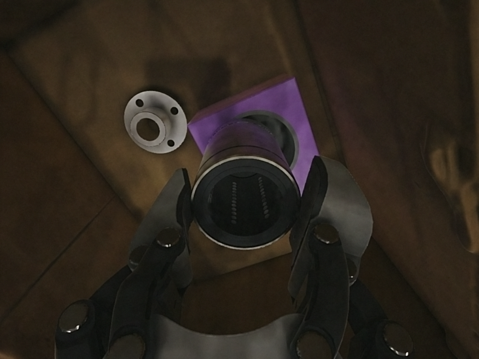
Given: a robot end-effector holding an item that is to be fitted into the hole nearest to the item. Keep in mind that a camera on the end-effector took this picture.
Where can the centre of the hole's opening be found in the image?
(257, 152)
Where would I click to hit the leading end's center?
(242, 154)
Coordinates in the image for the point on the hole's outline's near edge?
(254, 114)
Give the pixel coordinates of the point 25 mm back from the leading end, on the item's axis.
(243, 168)
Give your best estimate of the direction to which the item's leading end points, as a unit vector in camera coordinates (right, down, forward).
[-0.01, -0.44, 0.90]
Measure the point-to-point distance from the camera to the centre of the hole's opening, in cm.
18.0 cm
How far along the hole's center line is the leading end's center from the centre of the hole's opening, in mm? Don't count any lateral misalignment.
2.2 mm
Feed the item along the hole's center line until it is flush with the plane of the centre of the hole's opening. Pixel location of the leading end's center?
(242, 153)
